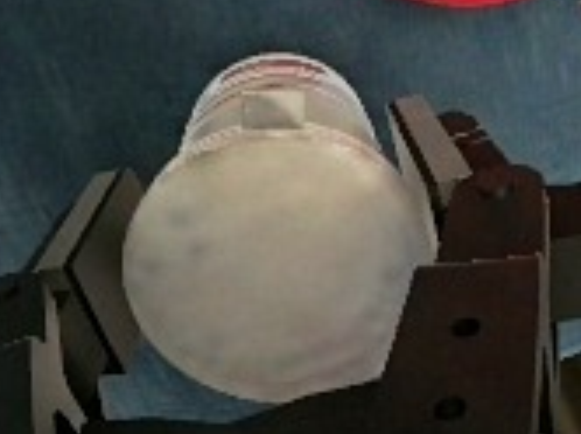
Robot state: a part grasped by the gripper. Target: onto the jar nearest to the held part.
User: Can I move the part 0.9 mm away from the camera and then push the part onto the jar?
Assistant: Not yet. Swing the part's back end 3° right and 4° away from the camera, pivoting on its leading end. Then make that move, and guide it straight on.

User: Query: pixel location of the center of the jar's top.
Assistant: x=281, y=205

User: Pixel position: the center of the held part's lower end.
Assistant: x=280, y=258

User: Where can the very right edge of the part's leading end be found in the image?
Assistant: x=427, y=251

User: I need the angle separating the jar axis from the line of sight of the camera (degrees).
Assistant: 26°

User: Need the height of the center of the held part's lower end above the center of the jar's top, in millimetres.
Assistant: 23.9 mm

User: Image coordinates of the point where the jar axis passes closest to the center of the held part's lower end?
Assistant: x=283, y=262

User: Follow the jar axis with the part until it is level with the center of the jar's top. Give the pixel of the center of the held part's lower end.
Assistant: x=278, y=201
